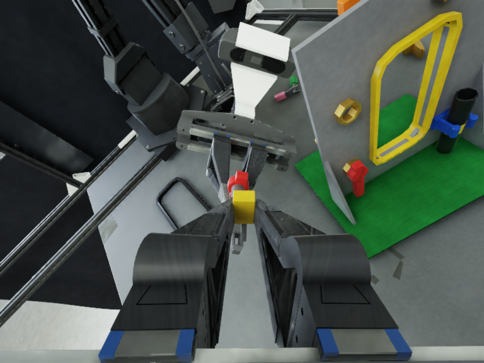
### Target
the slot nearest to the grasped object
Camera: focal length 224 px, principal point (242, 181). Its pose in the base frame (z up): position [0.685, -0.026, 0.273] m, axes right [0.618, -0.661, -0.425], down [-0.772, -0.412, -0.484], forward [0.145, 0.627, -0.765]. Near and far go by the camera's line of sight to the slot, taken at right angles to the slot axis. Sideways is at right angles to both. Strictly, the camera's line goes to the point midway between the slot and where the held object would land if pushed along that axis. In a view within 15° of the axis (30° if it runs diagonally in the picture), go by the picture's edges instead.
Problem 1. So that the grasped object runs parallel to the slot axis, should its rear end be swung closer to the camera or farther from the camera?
Farther
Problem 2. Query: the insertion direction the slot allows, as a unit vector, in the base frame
[-0.58, 0.34, -0.74]
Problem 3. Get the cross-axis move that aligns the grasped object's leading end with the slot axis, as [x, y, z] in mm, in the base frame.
[6.2, 6.9, -1.6]
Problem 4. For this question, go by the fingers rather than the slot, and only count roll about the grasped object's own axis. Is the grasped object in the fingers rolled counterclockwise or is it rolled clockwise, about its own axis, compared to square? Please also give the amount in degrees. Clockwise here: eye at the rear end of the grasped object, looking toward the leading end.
Can't tell exactly from this view: somewhere between 19 degrees clockwise and 15 degrees counterclockwise. A closer look or another angle would help.
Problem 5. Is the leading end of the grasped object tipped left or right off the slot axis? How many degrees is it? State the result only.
14 degrees right
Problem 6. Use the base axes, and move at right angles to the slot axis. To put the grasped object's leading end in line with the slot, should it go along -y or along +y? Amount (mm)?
6.9 mm +y
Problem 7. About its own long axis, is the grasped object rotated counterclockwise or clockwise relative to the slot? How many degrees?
Unclear from this view: probably between 17 degrees clockwise and 17 degrees counterclockwise. A closer look or another angle would help.
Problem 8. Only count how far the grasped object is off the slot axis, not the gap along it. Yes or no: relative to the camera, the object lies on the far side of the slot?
No
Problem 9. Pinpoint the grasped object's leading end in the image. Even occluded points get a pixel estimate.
(243, 239)
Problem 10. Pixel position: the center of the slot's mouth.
(237, 238)
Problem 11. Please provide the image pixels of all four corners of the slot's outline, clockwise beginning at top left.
(235, 232), (240, 233), (240, 244), (234, 243)
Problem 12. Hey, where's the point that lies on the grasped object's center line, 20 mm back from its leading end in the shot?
(243, 223)
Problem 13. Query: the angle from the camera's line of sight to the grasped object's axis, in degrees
28
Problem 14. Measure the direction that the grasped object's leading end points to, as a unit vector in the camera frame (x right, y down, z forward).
[0.00, 0.68, 0.73]
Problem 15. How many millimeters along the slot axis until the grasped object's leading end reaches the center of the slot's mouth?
16.1 mm
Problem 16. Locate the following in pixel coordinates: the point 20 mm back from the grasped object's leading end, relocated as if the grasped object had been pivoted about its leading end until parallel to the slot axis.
(252, 224)
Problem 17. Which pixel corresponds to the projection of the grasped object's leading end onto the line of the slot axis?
(243, 227)
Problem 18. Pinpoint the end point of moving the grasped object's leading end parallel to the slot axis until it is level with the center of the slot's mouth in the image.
(237, 249)
